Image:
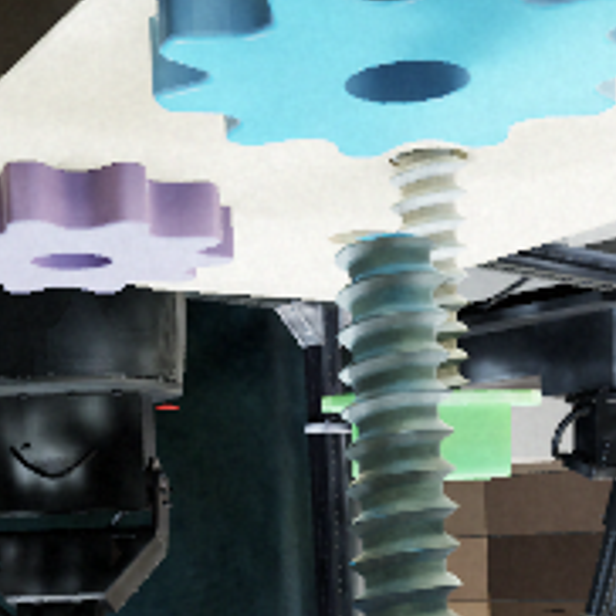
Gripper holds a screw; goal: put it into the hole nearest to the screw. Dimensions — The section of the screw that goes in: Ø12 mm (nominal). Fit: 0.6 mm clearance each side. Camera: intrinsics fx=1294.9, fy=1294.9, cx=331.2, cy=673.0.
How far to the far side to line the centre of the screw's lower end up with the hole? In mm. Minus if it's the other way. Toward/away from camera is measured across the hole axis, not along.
+2
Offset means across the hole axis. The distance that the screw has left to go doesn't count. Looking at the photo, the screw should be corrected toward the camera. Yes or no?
No
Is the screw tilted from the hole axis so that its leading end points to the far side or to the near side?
Far side
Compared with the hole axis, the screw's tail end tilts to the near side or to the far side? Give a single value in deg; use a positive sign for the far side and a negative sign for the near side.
-4
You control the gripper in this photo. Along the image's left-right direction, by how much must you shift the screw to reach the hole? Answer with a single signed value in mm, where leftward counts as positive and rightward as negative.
-3 mm
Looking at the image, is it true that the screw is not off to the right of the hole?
Yes
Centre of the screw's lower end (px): (384, 244)
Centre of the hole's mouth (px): (407, 83)
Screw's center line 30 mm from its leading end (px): (398, 530)
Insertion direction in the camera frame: [-0.05, -0.99, -0.11]
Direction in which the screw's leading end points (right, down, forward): [-0.05, -1.00, -0.03]
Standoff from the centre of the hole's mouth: 17 mm
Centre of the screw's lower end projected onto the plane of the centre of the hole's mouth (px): (377, 79)
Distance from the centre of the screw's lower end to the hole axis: 4 mm
